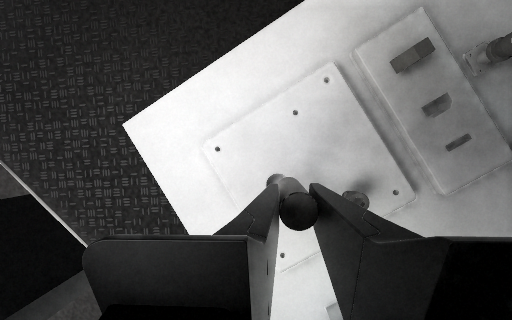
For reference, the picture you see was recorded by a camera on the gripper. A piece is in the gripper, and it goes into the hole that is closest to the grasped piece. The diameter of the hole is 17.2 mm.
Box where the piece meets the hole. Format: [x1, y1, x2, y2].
[200, 140, 300, 240]
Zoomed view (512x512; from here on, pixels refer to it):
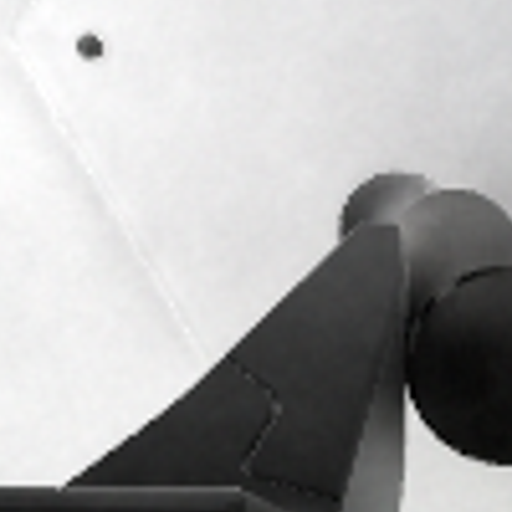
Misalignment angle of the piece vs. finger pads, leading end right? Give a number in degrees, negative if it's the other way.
0
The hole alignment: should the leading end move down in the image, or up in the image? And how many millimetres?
Down, 0.7 mm
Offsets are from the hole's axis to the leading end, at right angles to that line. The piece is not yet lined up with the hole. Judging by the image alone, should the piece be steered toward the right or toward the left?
Toward the left
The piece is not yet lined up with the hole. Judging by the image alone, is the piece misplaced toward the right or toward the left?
Toward the right
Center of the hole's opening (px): (400, 233)
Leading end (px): (454, 253)
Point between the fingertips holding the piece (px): (463, 274)
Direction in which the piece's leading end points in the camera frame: [0.07, -0.05, 1.00]
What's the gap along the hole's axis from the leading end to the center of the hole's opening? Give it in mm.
Can't tell exactly from nearly end-on: roughly 13 to 30 mm. A look from the side would settle it.
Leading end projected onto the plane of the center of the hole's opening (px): (445, 229)
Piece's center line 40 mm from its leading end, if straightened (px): (485, 337)
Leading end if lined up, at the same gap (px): (403, 258)
